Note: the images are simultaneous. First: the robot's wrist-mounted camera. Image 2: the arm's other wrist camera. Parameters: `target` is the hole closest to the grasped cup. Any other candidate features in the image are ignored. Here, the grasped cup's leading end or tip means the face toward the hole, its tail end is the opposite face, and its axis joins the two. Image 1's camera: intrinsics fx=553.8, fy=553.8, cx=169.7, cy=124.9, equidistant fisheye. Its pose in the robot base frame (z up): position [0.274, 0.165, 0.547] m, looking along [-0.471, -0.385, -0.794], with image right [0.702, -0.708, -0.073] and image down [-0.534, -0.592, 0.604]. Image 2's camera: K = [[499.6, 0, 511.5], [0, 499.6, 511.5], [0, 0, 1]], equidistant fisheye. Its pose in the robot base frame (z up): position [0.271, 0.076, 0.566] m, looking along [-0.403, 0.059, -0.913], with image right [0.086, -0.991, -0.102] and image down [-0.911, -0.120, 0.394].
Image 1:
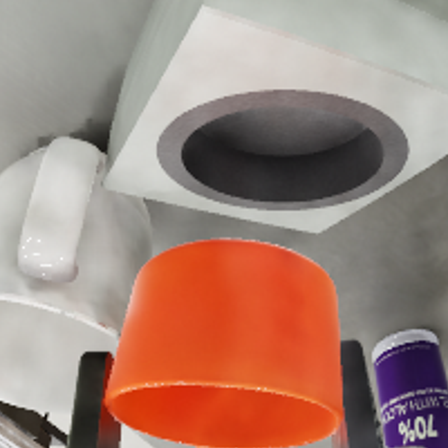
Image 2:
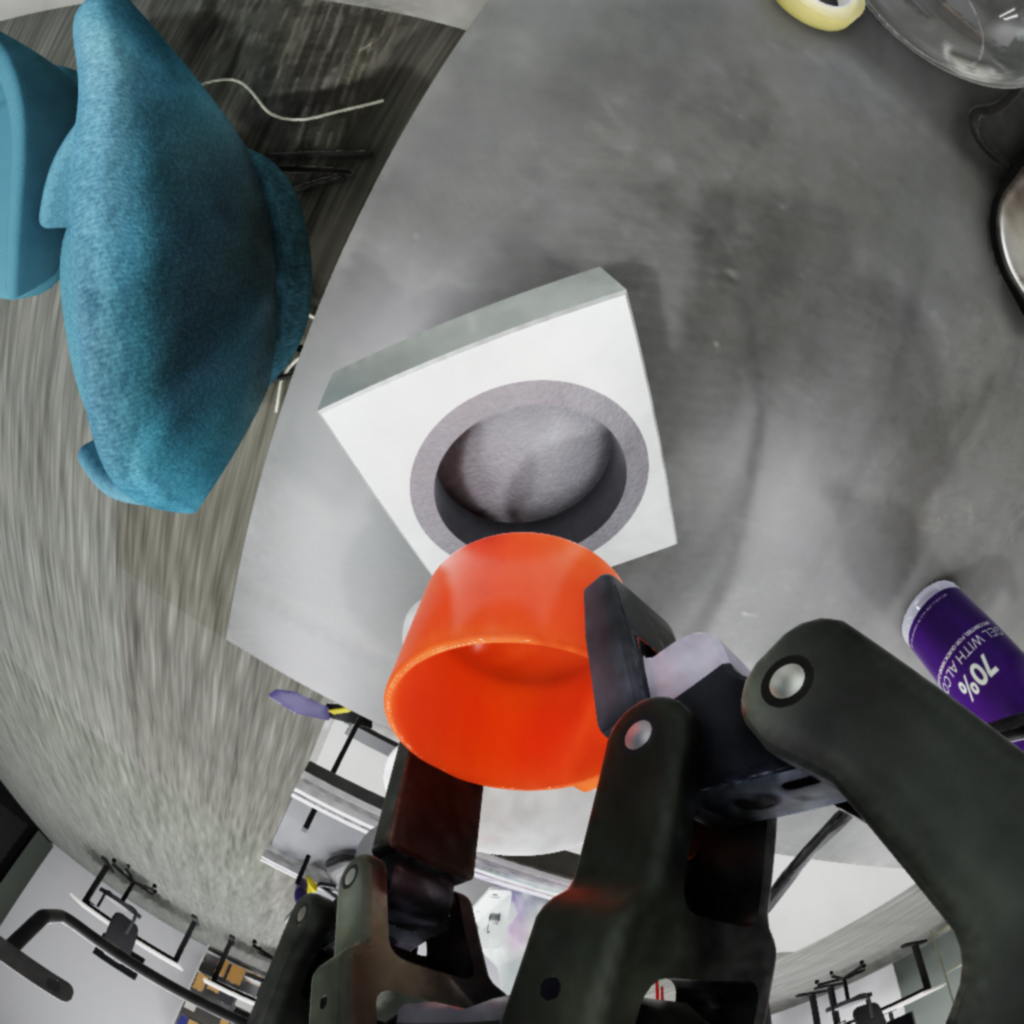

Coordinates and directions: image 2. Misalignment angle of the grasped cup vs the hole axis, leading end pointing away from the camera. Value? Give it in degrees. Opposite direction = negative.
+12
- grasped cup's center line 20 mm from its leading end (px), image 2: (521,673)
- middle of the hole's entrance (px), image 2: (532,490)
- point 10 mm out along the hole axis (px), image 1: (282,195)
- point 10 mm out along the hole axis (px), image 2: (538,513)
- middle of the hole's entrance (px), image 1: (282,162)
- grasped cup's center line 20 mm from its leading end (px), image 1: (229,362)
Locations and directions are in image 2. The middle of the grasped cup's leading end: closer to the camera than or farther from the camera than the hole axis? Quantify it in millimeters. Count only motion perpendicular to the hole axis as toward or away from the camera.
8.1 mm farther
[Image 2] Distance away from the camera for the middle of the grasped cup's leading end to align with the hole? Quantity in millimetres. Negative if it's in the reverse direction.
-8.1
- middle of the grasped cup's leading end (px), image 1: (235,290)
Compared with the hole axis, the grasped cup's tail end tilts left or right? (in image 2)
left
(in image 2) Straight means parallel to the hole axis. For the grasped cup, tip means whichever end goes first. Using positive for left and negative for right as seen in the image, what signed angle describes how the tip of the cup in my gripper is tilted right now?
-9°
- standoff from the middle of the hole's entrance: 35.9 mm
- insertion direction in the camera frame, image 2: [-0.12, -0.66, 0.75]
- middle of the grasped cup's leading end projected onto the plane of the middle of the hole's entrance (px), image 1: (242,164)
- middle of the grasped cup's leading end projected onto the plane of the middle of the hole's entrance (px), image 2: (510,516)
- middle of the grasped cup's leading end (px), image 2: (527,612)
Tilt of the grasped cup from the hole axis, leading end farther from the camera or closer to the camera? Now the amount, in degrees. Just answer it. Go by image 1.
16 degrees farther
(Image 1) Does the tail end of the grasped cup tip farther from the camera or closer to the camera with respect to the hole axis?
closer
